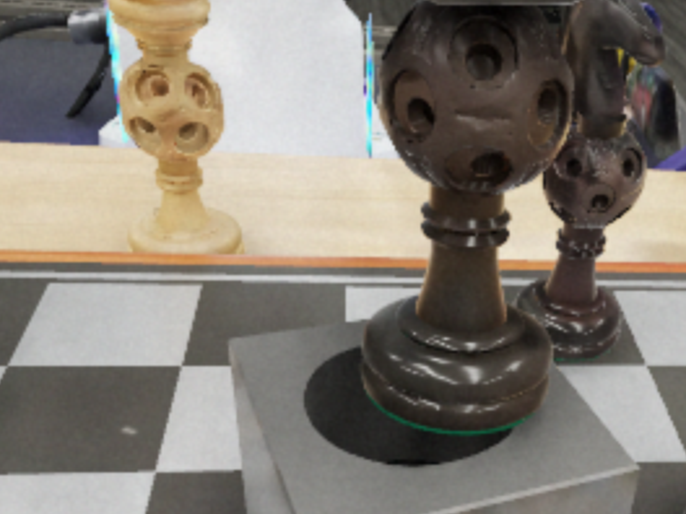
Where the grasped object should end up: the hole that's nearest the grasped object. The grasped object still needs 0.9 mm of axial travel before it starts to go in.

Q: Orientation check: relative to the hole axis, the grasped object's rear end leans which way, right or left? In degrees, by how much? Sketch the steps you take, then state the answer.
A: Leading end at (454, 388)
50 mm back along its center line: (482, 62)
If it were straight, that would be at (476, 71)
The difference has a component of 7.1 px right
At about 7.73 px/mm, that's 7.1 / 7.73 = 0.9 mm
Its rear end leans asin(0.9 / 50) = 1° that way, so its leading end points left
Answer: 1° right
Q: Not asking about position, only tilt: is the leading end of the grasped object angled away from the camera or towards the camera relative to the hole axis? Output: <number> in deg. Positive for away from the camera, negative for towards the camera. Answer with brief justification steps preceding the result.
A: Leading end at (454, 388)
50 mm back along its center line: (482, 62)
If it were straight, that would be at (476, 71)
The difference has a component of 11.6 px away from the camera
At about 2.37 px/mm, that's 11.6 / 2.37 = 4.9 mm
Its rear end leans asin(4.9 / 50) = 6° that way, so its leading end points towards the camera
Answer: -6
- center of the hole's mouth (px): (414, 396)
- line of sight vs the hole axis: 54°
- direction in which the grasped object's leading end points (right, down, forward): [-0.11, 0.85, 0.52]
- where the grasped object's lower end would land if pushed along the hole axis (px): (453, 393)
